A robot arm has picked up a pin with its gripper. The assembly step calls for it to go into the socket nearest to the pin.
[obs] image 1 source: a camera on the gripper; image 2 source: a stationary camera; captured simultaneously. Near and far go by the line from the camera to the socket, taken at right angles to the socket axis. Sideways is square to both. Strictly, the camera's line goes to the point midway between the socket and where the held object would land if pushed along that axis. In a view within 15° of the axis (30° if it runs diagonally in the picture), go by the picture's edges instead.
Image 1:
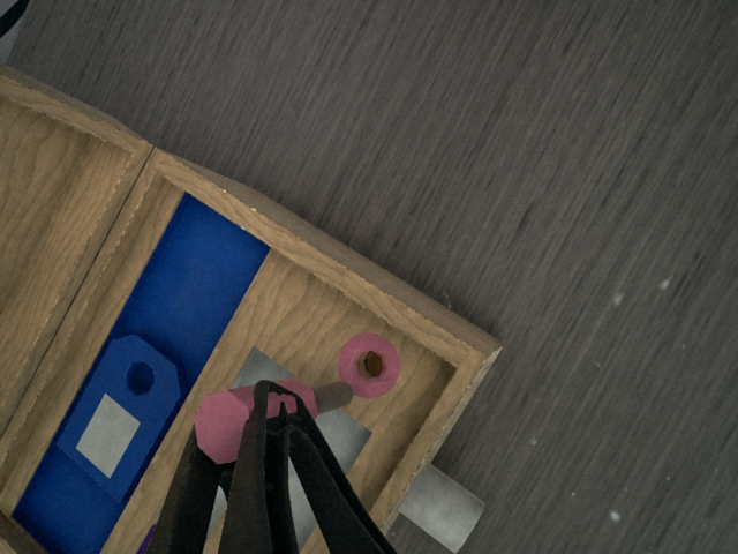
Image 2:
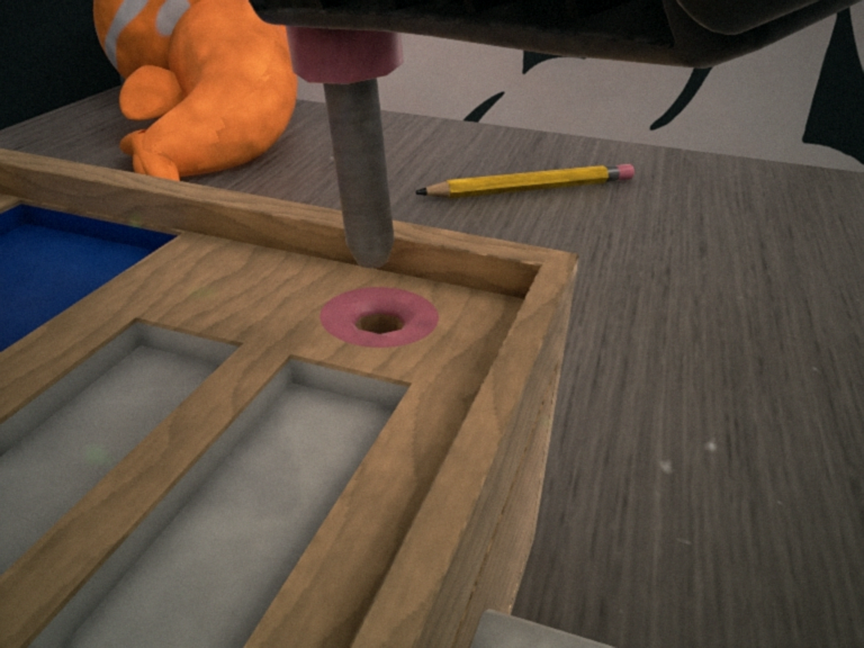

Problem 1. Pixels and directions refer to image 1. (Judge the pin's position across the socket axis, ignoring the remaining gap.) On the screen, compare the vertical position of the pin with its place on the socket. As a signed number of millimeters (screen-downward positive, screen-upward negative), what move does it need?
-5.7 mm
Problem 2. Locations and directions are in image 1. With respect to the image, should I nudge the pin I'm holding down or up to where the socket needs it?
up
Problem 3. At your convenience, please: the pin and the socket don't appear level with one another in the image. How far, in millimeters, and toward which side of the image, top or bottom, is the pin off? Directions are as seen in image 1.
Toward the bottom, 5.7 mm
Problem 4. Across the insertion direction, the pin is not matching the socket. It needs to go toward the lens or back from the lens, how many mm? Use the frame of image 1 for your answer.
Toward the lens, 4.7 mm.
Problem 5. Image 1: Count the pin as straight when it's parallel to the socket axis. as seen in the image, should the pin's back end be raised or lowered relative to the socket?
it should be lowered.
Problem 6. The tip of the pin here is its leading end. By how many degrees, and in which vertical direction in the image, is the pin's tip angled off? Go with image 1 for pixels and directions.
3° down
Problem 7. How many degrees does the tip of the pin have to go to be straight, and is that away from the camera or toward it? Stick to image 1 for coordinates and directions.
6°, away from the camera
